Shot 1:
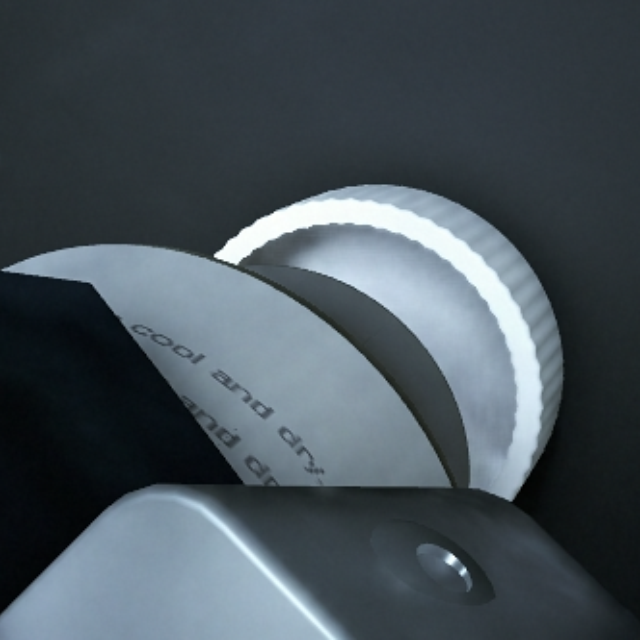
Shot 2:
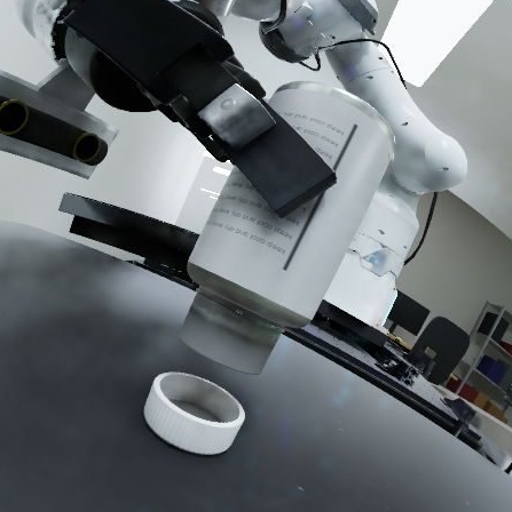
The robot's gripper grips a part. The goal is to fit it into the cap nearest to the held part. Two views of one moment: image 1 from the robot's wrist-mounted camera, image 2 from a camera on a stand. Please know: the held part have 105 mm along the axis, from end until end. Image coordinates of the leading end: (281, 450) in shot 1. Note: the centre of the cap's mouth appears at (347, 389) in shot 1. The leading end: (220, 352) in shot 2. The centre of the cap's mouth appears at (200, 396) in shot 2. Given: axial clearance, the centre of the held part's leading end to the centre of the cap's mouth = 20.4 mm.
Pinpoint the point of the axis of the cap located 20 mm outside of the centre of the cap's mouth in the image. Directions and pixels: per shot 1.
(282, 441)
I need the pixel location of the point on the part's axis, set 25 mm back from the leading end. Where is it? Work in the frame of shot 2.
(248, 293)
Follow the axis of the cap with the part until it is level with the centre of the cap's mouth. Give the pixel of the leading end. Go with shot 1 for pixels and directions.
(347, 395)
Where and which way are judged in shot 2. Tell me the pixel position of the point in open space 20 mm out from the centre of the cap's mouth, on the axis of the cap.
(219, 353)
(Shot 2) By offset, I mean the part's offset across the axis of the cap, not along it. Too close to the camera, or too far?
Too far.
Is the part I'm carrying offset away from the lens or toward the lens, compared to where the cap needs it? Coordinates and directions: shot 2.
It's offset away from the lens.
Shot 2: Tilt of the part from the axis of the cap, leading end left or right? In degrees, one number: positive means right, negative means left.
-1
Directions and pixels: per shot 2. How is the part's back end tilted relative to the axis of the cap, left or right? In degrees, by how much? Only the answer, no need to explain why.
1° right
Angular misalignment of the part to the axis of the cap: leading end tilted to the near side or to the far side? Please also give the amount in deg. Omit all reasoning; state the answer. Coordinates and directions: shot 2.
4° to the near side
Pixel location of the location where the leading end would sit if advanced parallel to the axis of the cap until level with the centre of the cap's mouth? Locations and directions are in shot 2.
(200, 396)
